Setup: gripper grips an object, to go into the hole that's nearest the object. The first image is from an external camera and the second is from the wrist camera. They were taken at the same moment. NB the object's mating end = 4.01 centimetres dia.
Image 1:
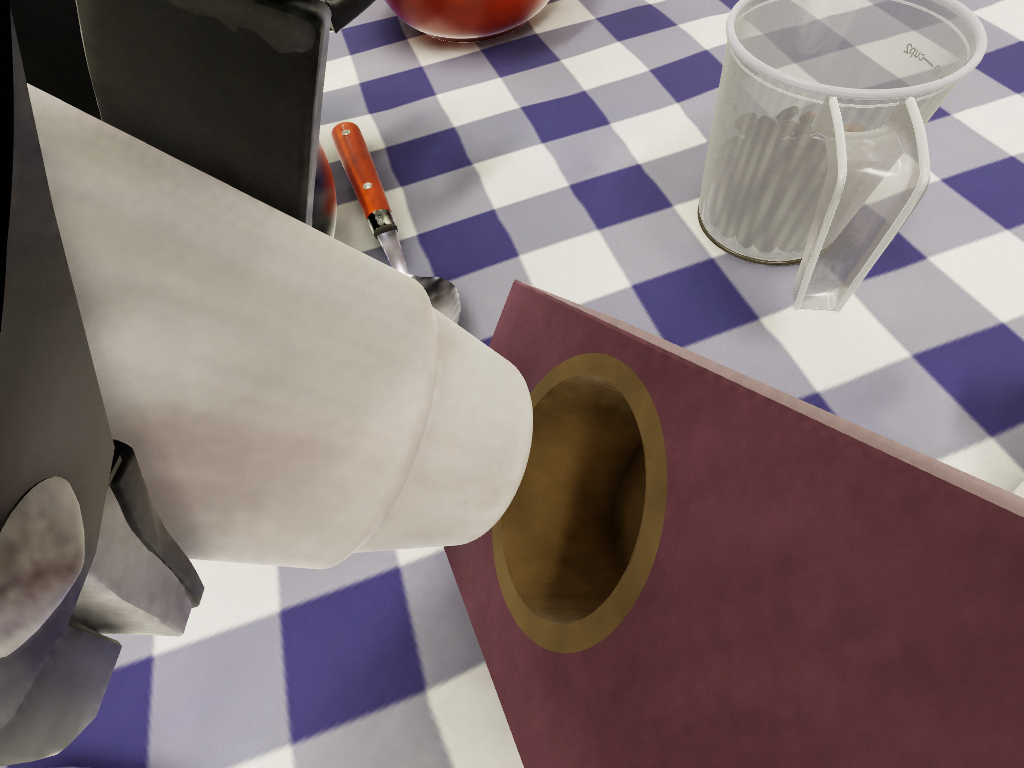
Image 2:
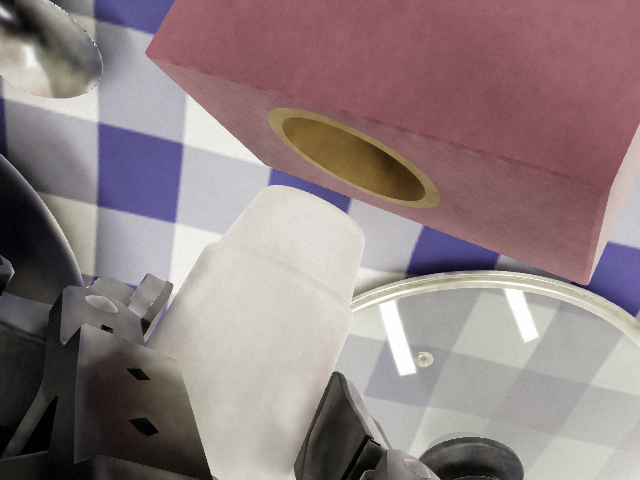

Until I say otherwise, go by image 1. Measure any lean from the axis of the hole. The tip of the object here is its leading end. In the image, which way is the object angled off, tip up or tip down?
Tip down

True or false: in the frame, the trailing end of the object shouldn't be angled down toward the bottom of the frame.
False

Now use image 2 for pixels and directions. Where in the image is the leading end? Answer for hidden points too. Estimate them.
x=315, y=211

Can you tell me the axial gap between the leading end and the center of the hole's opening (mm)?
16

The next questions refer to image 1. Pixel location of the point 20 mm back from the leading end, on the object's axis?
x=360, y=415

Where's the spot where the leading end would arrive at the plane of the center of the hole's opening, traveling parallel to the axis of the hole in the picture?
x=568, y=468

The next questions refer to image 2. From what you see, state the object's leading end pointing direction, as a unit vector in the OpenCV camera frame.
[0.43, -0.87, 0.24]

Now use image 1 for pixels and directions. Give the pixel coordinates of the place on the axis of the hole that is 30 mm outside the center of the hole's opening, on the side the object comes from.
x=390, y=459

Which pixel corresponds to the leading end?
x=482, y=450

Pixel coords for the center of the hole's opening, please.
x=559, y=491

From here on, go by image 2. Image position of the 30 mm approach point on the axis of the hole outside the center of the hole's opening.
x=299, y=264

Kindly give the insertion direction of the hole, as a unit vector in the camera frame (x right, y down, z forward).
[0.46, -0.88, 0.12]

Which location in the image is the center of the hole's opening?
x=352, y=162

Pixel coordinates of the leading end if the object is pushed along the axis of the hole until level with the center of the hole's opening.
x=345, y=154

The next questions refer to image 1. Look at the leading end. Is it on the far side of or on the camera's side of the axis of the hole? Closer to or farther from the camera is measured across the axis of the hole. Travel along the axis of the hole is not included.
camera's side

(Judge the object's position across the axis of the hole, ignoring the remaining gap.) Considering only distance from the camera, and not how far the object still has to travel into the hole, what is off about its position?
It is too close to the camera

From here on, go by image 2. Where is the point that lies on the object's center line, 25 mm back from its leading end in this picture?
x=270, y=301

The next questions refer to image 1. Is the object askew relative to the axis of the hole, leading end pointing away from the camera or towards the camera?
away

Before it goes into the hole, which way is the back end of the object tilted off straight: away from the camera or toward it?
The back end is tilted 6° toward the camera.

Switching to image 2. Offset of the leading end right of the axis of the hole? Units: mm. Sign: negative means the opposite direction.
-2

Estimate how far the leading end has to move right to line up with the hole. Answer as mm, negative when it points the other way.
+2
